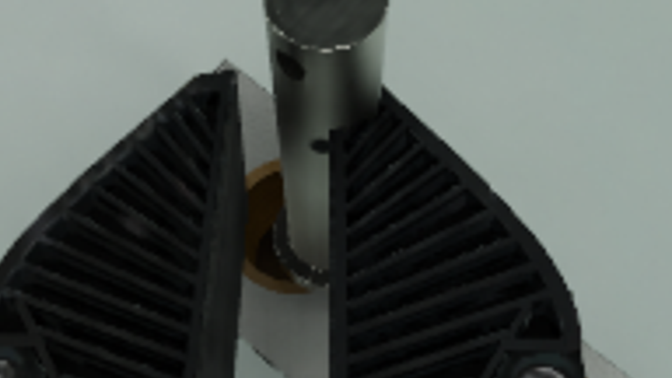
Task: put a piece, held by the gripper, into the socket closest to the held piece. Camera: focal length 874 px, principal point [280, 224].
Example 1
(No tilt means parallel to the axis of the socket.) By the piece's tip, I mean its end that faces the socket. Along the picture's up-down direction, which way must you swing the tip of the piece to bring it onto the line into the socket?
Upward
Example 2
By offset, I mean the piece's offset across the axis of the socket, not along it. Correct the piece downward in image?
No
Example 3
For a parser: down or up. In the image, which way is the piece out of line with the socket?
down
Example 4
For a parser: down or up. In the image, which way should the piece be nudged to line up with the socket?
up
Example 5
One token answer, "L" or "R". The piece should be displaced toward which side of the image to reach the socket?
L
